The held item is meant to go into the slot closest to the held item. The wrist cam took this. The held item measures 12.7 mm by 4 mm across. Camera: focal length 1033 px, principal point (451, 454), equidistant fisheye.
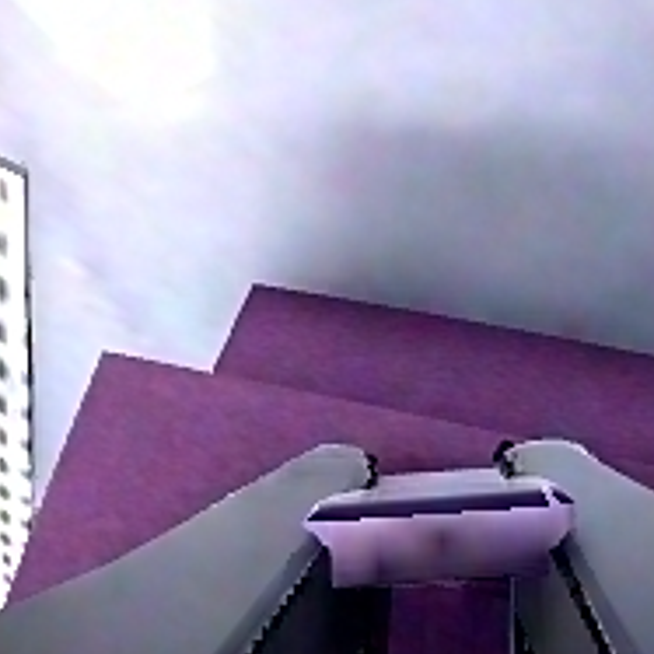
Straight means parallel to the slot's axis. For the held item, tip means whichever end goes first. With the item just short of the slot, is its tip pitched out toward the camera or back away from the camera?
Back away from the camera

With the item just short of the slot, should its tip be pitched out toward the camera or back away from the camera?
Out toward the camera

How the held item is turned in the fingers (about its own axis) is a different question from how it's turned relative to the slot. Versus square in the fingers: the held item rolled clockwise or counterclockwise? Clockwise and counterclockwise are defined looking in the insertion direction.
Counterclockwise

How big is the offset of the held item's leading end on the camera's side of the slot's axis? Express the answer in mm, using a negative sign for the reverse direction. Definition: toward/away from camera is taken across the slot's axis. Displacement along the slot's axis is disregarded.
-3.7

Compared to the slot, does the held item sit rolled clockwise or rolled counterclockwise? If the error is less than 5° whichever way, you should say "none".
Counterclockwise

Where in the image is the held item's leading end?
(450, 495)

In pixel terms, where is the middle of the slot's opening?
(450, 553)

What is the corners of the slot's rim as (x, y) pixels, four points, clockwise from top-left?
(375, 503), (542, 539), (528, 604), (358, 566)

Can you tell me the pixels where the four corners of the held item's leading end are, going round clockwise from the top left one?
(372, 476), (525, 465), (528, 514), (376, 525)

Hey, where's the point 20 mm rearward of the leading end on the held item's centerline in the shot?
(446, 511)

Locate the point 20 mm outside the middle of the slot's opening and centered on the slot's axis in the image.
(453, 453)

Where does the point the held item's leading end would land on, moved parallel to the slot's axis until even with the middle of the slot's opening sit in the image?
(450, 512)
